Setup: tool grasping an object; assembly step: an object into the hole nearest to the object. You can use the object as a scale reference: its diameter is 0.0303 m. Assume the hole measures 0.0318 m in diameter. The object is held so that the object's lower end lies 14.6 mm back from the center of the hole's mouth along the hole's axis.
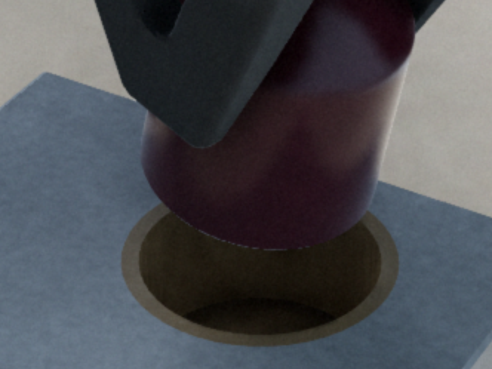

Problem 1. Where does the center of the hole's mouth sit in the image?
(260, 258)
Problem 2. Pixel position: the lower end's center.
(258, 164)
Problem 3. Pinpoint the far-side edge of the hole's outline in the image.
(260, 188)
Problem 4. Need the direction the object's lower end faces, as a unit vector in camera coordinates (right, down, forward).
[-0.18, 0.66, 0.73]
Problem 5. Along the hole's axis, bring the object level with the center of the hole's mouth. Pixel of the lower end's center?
(257, 256)
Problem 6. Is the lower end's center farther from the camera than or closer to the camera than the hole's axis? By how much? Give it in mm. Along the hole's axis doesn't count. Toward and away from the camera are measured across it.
farther, 0.5 mm
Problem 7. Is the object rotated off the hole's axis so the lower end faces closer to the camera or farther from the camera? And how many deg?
farther, 9 degrees
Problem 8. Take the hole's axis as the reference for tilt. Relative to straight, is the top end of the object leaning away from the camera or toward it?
It leans 9 degrees toward the camera.
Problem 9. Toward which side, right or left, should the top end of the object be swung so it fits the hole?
left
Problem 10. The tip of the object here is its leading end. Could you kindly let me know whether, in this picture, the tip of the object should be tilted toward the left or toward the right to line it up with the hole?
The tip should be tilted toward the right.
